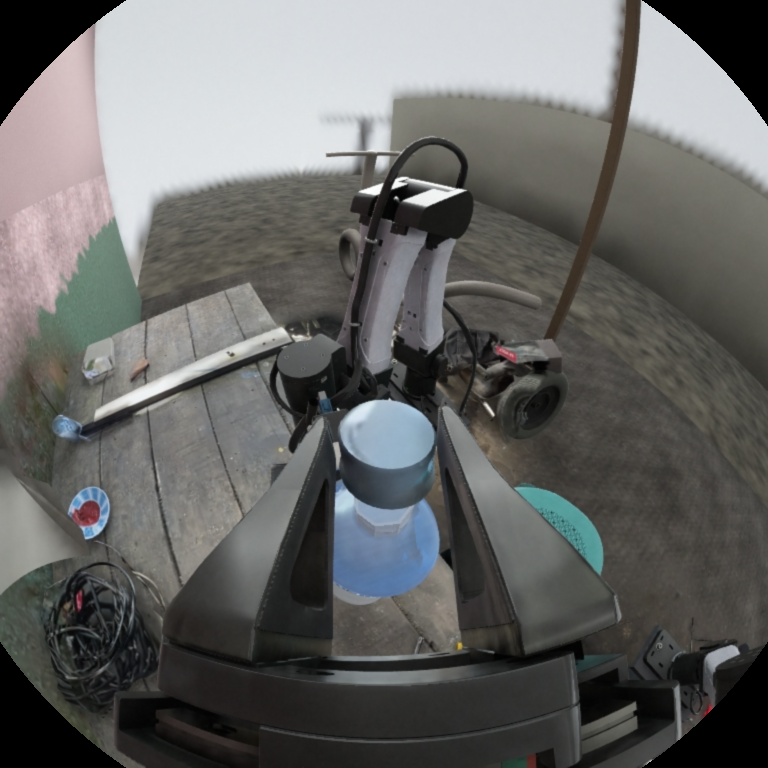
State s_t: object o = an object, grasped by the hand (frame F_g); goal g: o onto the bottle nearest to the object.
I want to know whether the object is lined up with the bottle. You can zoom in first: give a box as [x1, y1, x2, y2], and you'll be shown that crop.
[280, 410, 490, 620]
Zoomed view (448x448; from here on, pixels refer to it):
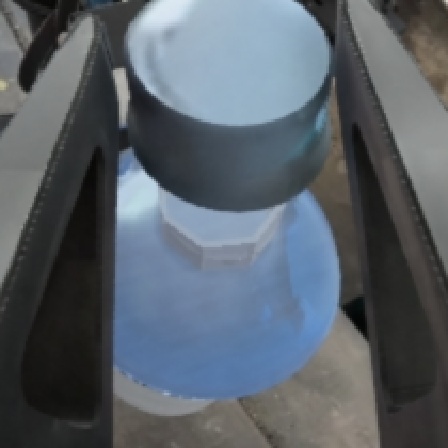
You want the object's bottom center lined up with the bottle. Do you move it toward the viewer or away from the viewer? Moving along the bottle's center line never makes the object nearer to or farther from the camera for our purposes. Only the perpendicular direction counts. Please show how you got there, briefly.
Bottom at [229, 125], bottle at [222, 188]
Gap along the axis ≈ 35.5 mm
Pushed straight on, it lands at [218, 206]
Its miss has a component of 18.7 px toward the viewer
Scale that way ≈ 4.24 px/mm
Offset = 18.7 / 4.24 = 4.4 mm
=> away
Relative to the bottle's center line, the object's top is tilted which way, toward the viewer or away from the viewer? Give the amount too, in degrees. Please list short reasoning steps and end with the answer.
Bottom at [229, 125]
20 mm back along its center line: [237, 46]
If it were straight, that would be at [237, 56]
The difference has a component of 10.6 px away from the viewer
At about 5.61 px/mm, that's 10.6 / 5.61 = 1.9 mm
Its top leans asin(1.9 / 20) = 5° that way, so its bottom points toward the viewer
=> 5° away
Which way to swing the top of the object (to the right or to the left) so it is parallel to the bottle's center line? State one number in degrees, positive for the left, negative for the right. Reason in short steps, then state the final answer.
Bottom at [229, 125]
20 mm back along its center line: [237, 46]
If it were straight, that would be at [237, 56]
The difference has a component of 1.6 px to the left
At about 6.95 px/mm, that's 1.6 / 6.95 = 0.2 mm
Its top leans asin(0.2 / 20) = 1° that way, so its bottom points to the right
=> -1
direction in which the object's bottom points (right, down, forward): [-0.05, 0.77, 0.64]
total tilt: 5°
